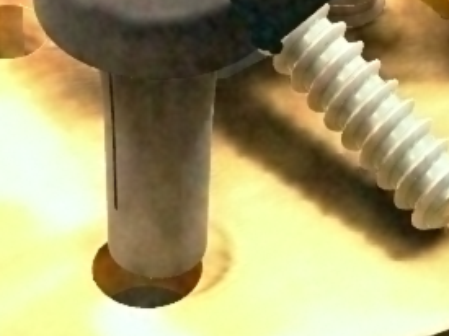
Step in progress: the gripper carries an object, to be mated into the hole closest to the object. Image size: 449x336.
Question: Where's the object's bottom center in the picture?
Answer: (157, 244)

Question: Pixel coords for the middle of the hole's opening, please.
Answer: (147, 268)

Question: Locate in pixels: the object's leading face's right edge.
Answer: (207, 244)

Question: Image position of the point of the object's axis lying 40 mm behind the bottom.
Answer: (158, 28)

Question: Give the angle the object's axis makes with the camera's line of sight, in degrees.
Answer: 45 deg

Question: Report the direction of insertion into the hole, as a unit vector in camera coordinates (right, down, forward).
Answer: [0.00, 0.69, 0.73]

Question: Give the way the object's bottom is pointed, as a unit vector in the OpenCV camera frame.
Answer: [-0.01, 0.70, 0.72]

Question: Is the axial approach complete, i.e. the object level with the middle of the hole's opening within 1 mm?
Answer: Yes

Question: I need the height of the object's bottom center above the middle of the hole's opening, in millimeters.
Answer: 0.7 mm

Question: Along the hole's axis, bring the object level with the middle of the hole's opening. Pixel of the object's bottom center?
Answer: (157, 247)

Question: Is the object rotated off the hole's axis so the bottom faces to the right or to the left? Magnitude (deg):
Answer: Left, 1 deg

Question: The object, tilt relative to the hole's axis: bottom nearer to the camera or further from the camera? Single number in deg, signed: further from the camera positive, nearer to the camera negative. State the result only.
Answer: -1

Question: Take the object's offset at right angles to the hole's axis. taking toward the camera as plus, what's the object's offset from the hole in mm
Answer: -4.0 mm
